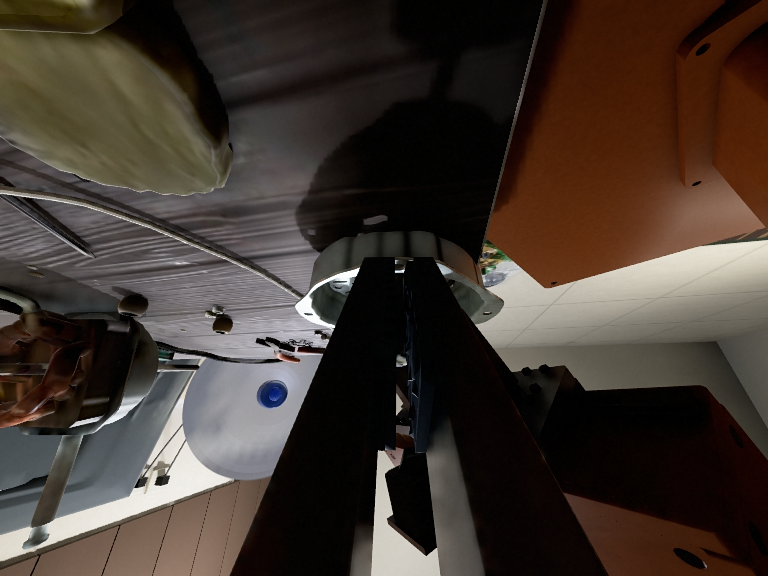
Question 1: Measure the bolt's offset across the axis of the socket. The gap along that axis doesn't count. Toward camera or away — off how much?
3 mm away from the camera.

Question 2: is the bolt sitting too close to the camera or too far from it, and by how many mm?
too far from the camera, 3 mm

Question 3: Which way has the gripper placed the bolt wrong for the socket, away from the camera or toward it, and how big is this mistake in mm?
Away from the camera, 3 mm.
